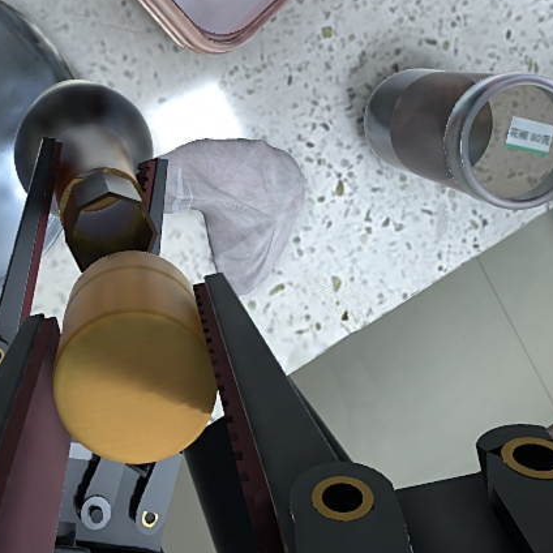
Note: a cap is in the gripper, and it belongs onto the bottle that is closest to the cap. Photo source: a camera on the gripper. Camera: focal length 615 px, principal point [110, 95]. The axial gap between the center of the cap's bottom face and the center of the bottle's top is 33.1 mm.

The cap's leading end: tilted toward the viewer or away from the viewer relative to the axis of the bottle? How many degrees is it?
Toward, 1 degree

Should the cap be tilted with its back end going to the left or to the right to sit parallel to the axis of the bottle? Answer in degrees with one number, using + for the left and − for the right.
-8

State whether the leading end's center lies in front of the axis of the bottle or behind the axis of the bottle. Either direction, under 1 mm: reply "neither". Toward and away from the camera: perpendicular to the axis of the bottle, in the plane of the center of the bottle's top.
Behind
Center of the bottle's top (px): [112, 236]
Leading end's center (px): [132, 312]
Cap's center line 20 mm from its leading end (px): [133, 356]
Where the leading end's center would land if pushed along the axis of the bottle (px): [117, 265]
